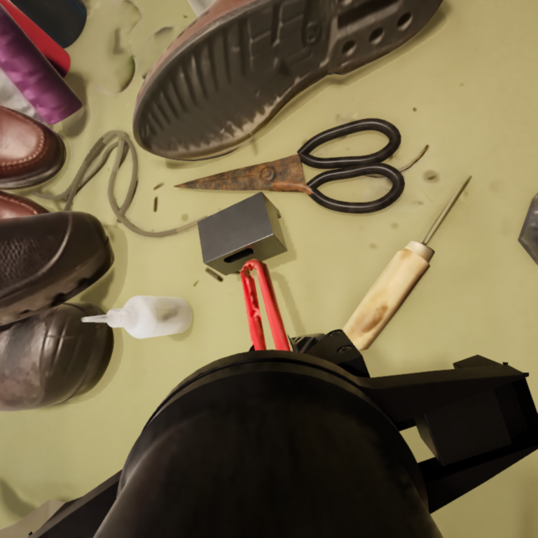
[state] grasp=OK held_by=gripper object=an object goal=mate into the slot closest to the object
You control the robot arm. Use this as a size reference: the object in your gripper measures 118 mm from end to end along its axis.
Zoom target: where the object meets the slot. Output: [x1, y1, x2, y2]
[150, 230, 320, 400]
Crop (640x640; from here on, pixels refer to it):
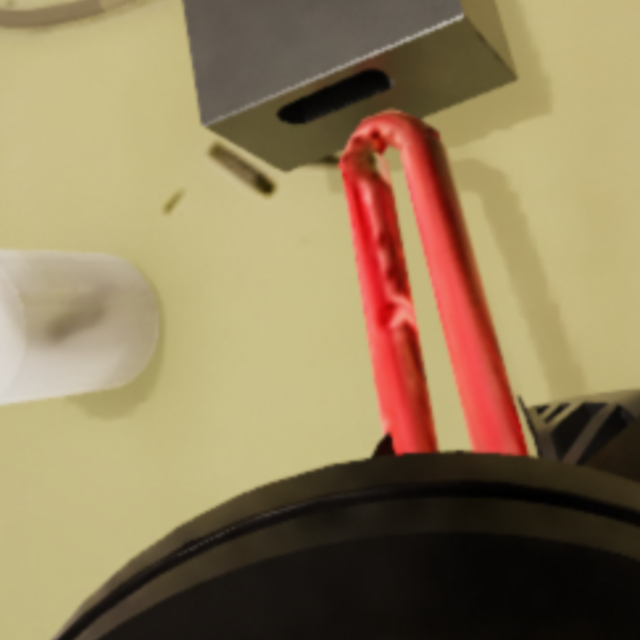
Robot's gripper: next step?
Swing the object's rear end 2.6° to the far side, pivoting on its leading end. Move the object 8.5 mm left and 5.2 mm to the near side. Then push it straight in.
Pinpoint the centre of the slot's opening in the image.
(332, 98)
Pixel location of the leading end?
(380, 114)
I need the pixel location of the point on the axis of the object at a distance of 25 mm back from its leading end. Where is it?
(403, 226)
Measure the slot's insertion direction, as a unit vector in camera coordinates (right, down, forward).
[-0.23, -0.88, 0.41]
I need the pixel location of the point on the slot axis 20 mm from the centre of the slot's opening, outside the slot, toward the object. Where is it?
(352, 189)
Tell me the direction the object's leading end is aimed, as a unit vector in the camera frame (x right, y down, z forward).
[-0.20, -0.87, 0.45]
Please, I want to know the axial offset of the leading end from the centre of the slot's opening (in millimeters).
3.2 mm
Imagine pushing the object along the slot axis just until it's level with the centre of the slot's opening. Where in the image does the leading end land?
(377, 101)
